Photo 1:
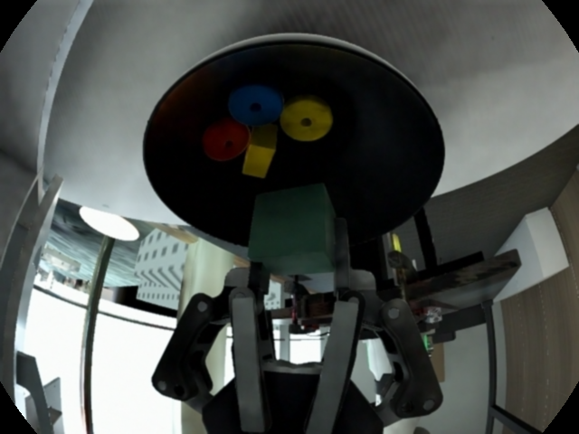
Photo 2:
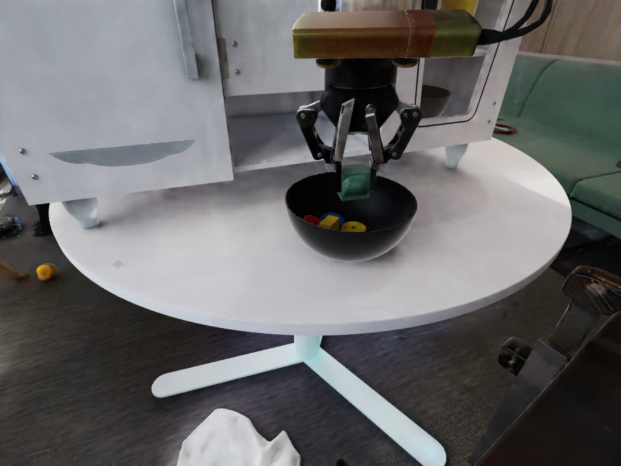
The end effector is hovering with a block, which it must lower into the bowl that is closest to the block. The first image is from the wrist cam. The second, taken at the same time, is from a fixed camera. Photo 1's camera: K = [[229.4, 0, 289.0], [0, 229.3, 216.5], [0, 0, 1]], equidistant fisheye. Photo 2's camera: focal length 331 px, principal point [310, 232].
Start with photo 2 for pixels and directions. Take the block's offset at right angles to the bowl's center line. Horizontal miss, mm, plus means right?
3 mm

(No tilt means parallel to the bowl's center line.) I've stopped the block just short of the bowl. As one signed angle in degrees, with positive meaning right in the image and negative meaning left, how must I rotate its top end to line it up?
2°

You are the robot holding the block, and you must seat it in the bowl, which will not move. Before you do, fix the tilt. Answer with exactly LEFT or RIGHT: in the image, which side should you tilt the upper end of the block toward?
RIGHT

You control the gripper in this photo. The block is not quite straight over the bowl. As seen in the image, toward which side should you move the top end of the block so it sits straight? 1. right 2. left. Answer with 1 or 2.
1

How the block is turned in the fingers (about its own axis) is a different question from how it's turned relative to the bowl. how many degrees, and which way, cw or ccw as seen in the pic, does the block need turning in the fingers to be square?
14° cw

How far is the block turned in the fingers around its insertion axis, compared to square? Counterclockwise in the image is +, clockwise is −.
14°
